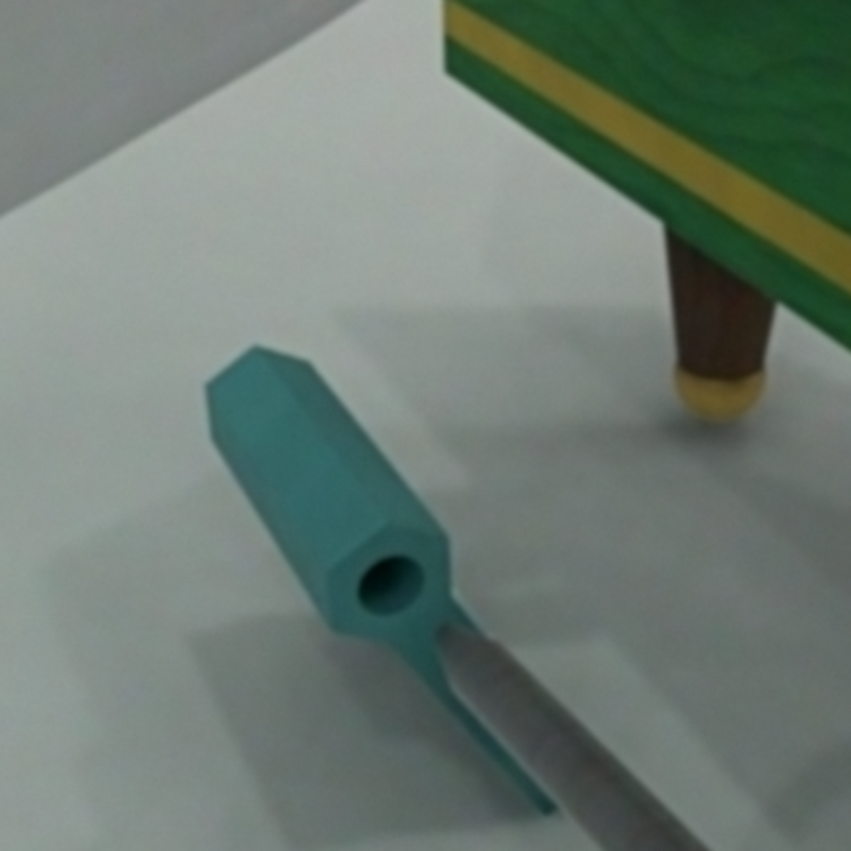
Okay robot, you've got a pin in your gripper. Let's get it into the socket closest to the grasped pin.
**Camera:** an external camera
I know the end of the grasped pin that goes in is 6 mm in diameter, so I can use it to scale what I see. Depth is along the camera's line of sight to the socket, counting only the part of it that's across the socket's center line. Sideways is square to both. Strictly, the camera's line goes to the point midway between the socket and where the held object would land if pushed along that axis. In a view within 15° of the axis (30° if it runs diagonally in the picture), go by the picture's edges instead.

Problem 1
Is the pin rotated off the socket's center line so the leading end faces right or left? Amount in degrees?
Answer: Left, 5 degrees

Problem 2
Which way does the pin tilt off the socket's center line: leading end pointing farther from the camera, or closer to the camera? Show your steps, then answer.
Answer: If it were straight, the pin would be seen about 42° from end-on
It's seen about 38° from end-on
Its tail end leans 42 - 38 = 4° closer to the camera, so its leading end points farther from the camera
Answer: Farther

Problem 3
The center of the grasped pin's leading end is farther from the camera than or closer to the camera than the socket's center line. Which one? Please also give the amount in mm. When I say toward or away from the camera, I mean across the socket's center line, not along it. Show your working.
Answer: Leading end at [444, 633], socket at [391, 585]
Gap along the axis ≈ 7.2 mm
Pushed straight in, it lands at [414, 591]
Its miss has a component of 18.1 px farther from the camera
Scale that way ≈ 8.12 px/mm
Offset = 18.1 / 8.12 = 2.2 mm
Answer: Farther, 2.2 mm

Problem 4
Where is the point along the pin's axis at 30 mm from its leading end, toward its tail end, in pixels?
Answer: [614, 810]

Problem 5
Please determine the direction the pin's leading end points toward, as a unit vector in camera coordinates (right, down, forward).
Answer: [-0.30, -0.33, 0.90]

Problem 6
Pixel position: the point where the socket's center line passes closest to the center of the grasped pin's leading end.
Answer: [420, 627]

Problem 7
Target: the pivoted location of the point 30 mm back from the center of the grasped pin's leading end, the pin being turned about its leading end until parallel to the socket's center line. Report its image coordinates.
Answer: [599, 846]
